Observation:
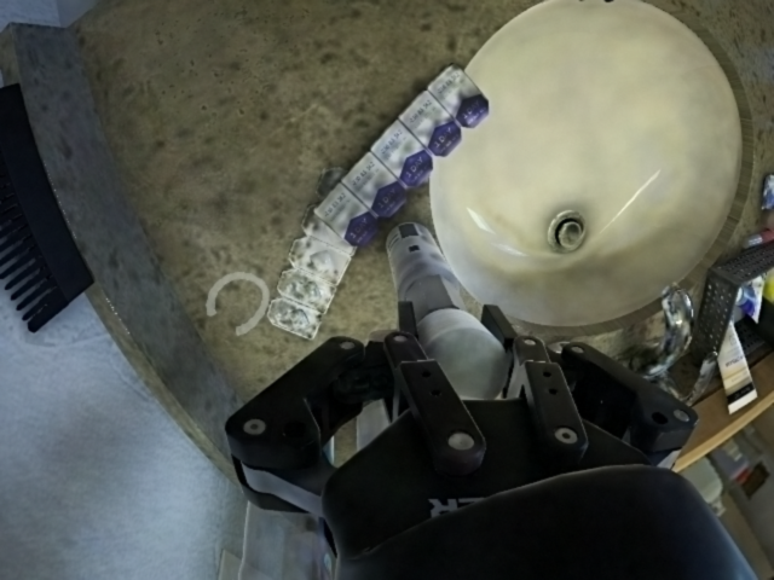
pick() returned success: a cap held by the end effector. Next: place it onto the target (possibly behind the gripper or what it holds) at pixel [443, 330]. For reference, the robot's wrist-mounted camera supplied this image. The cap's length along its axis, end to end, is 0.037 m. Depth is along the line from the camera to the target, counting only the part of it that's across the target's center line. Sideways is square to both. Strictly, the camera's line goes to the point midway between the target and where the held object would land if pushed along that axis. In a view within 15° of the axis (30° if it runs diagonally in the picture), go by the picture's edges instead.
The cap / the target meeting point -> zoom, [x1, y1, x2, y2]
[360, 260, 550, 450]
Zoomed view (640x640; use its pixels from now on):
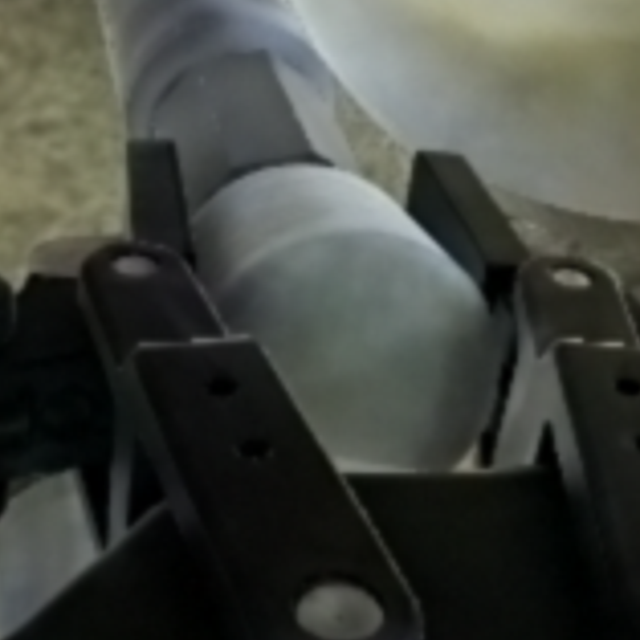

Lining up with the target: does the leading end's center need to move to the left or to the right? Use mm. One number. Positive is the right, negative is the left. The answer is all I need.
0.3

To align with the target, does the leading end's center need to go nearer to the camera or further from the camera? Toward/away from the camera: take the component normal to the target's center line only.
Further

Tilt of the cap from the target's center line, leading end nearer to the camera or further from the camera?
Further

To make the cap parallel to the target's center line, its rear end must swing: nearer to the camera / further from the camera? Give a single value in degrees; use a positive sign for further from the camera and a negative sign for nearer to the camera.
21

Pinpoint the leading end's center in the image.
(296, 286)

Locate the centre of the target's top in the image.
(280, 239)

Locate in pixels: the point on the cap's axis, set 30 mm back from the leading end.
(336, 362)

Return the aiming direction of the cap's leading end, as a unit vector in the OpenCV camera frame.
[0.01, -0.14, 0.99]

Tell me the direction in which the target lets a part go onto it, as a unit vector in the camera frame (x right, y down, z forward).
[-0.09, -0.48, 0.87]

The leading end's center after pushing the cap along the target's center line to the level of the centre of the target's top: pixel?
(274, 228)
